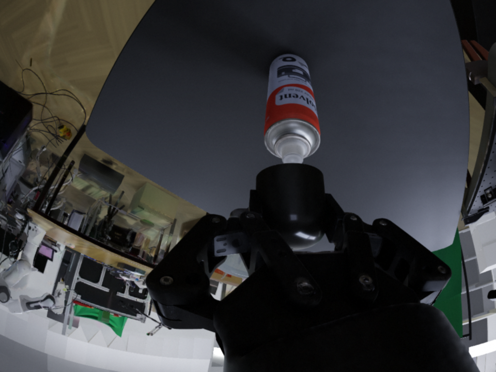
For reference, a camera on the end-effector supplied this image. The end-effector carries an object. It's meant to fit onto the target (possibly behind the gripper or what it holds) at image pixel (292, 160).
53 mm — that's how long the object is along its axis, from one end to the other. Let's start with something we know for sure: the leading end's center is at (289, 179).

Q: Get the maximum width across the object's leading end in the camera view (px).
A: 67 px
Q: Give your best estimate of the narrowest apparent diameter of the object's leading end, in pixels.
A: 29 px
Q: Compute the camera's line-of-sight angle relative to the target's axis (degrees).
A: 49 deg
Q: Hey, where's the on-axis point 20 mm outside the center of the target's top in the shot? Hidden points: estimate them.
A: (292, 180)
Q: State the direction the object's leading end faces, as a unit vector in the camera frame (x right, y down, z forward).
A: [0.04, -0.92, 0.40]
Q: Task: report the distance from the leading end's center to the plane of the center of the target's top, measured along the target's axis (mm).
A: 20 mm
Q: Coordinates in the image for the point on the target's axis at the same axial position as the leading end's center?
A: (292, 180)
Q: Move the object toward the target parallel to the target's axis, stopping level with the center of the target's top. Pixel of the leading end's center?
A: (289, 159)
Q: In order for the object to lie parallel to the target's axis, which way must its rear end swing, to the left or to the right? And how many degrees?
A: Left, 2 deg
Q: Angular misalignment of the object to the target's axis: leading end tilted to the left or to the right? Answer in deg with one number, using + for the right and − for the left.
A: -2
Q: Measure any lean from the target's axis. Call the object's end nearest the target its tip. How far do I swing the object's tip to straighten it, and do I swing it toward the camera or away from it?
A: 11°, away from the camera
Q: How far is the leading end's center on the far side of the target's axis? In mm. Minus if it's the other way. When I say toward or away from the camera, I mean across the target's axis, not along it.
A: -1
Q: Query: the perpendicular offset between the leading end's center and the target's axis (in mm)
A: 3 mm
